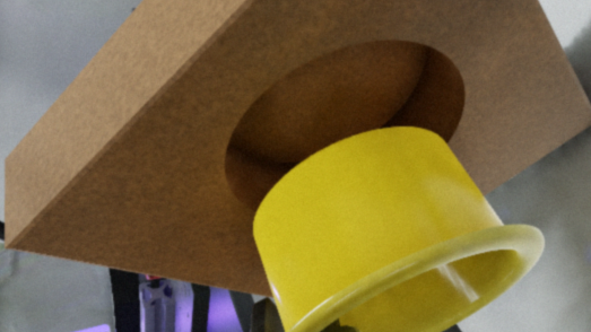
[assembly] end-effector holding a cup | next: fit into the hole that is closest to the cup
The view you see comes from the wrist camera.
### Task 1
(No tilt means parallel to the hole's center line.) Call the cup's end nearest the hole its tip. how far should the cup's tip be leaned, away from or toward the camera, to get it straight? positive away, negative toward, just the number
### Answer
+4°

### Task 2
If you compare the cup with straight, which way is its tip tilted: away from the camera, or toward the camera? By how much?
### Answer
Toward the camera, 4 degrees

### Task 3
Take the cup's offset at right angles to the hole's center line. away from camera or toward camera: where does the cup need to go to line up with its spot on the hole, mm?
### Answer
toward camera, 20 mm

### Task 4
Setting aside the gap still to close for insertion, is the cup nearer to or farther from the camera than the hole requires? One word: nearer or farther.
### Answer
farther

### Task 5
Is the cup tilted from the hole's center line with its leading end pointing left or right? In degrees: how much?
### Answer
2 deg left

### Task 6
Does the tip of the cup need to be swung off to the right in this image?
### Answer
Yes.
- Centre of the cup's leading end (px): [350, 193]
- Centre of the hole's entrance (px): [349, 145]
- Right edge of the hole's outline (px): [464, 90]
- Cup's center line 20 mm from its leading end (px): [375, 243]
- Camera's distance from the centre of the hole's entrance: 16.1 cm
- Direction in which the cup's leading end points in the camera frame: [-0.38, -0.79, 0.48]
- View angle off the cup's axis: 63 deg
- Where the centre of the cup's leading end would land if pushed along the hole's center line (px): [346, 184]
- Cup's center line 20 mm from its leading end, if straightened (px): [373, 243]
